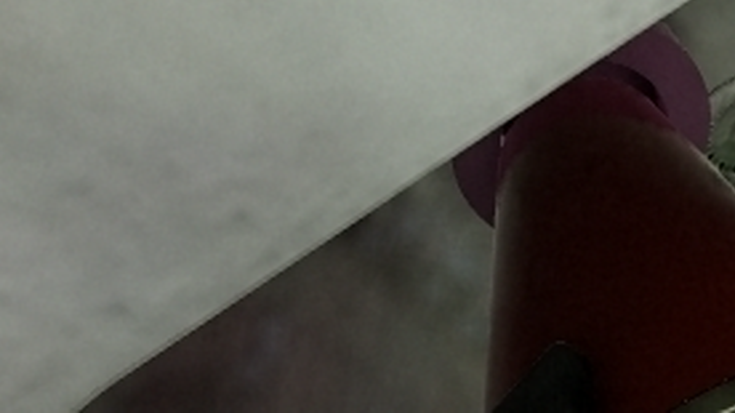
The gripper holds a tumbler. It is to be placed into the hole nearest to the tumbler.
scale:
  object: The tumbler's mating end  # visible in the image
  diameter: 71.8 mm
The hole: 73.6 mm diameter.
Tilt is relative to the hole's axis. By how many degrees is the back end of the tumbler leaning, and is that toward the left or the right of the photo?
4°, toward the right.

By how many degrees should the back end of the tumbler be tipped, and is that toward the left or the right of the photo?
4°, toward the left.

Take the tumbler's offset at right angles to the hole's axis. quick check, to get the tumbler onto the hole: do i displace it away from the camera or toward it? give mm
away from the camera, 3.3 mm

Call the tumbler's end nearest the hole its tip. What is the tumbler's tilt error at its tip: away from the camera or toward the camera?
The tip is off by 5° away from the camera.

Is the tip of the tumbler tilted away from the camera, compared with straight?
Yes
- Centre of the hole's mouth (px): (588, 138)
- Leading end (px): (585, 158)
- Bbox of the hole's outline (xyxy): [501, 61, 668, 211]
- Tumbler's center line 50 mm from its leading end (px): (616, 241)
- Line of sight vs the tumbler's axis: 32°
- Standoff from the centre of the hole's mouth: 17.0 mm
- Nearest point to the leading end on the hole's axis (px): (593, 163)
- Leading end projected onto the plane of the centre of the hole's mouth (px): (580, 134)
